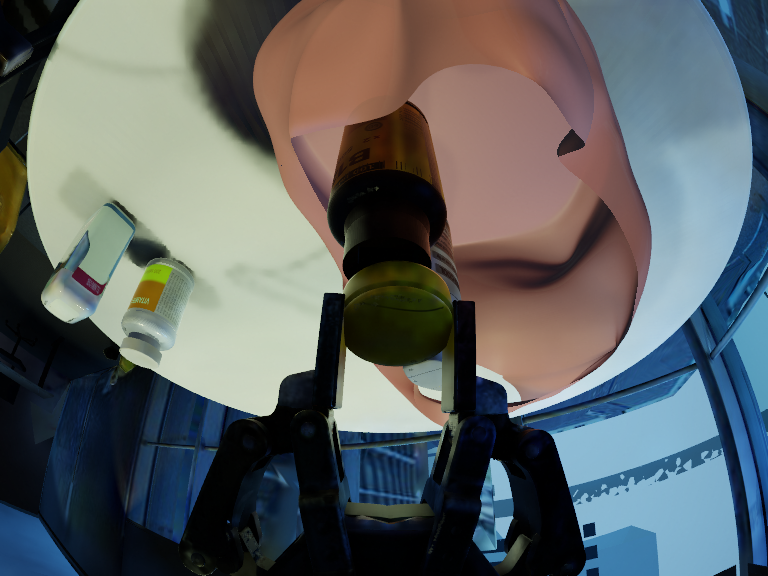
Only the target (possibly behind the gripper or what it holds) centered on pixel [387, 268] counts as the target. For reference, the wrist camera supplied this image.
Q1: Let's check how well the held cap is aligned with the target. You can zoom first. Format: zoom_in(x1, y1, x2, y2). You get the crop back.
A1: zoom_in(320, 200, 490, 370)
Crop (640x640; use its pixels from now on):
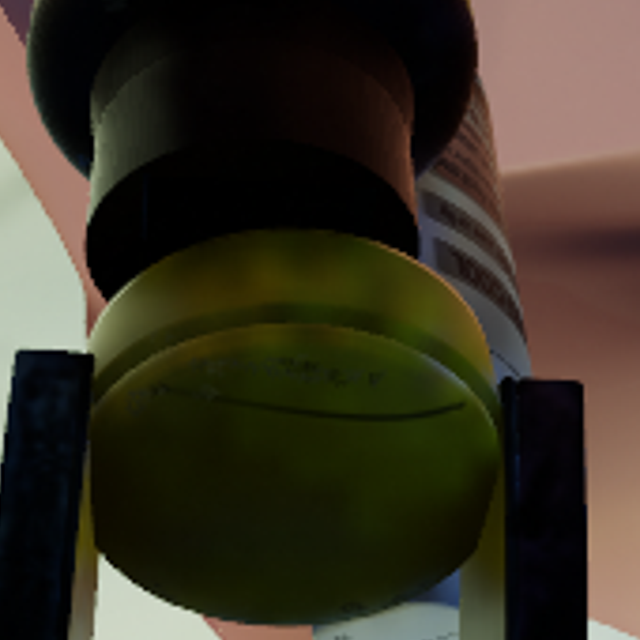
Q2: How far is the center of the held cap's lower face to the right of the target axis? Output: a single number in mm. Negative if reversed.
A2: +3.2
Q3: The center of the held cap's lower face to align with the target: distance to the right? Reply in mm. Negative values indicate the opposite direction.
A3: -3.2
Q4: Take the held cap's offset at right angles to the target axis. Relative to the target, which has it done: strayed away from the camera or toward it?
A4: away
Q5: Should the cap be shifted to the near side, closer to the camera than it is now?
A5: Yes
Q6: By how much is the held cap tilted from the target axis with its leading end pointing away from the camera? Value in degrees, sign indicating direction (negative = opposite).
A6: +12
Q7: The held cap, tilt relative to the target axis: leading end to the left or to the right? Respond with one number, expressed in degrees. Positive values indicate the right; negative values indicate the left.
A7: 0
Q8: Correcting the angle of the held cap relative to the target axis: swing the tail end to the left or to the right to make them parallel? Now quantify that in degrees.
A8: 0°
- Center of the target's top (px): (252, 258)
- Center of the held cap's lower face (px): (286, 392)
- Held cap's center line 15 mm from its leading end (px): (288, 509)
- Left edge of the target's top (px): (83, 260)
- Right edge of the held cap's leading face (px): (490, 390)
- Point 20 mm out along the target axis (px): (252, 438)
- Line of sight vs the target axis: 50°
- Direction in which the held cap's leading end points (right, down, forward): [0.01, -0.66, 0.75]
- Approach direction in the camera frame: [0.01, -0.80, 0.60]
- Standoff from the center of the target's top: 7.8 mm
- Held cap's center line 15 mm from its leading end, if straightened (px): (289, 528)
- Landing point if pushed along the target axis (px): (285, 328)
